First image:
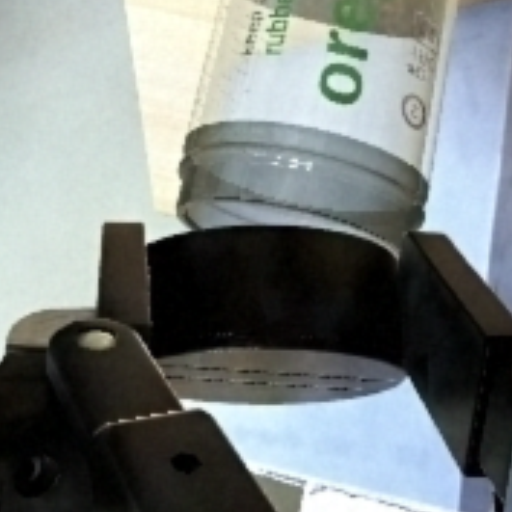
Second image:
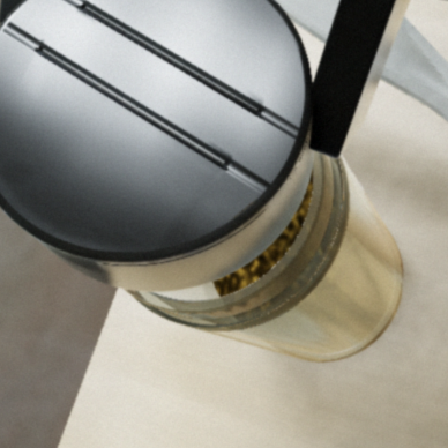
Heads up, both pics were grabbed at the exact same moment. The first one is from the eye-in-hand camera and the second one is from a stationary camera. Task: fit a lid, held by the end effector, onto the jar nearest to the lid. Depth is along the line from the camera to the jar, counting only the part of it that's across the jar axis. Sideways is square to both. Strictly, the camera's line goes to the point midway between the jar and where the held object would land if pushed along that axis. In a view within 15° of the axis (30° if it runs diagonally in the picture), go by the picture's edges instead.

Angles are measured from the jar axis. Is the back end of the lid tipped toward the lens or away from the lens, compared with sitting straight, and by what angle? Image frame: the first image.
Toward the lens, 5°
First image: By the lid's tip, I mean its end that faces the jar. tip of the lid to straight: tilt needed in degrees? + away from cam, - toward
-5°
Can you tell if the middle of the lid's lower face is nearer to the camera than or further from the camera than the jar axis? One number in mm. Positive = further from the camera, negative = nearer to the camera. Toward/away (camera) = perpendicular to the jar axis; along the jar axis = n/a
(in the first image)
-3.7
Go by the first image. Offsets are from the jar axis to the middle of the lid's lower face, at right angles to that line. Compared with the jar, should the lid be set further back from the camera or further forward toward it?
Further back
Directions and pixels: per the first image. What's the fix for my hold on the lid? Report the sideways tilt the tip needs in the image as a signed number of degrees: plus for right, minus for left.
13°
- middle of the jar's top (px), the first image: [288, 240]
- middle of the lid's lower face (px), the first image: [258, 270]
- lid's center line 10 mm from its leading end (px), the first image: [260, 324]
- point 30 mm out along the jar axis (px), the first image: [256, 402]
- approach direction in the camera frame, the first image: [0.25, -0.90, 0.35]
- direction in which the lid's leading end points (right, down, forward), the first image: [0.02, -0.88, 0.47]
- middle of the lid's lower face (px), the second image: [166, 145]
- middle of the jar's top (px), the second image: [200, 184]
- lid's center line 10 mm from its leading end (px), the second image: [154, 120]
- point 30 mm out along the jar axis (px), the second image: [114, 118]
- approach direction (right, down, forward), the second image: [0.25, 0.31, 0.92]
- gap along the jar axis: 7.6 mm
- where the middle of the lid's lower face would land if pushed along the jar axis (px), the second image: [184, 160]
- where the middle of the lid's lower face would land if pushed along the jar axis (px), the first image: [266, 230]
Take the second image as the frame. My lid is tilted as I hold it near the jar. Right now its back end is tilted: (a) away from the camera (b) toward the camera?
b
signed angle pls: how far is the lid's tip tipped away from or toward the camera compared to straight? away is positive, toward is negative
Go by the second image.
+10°
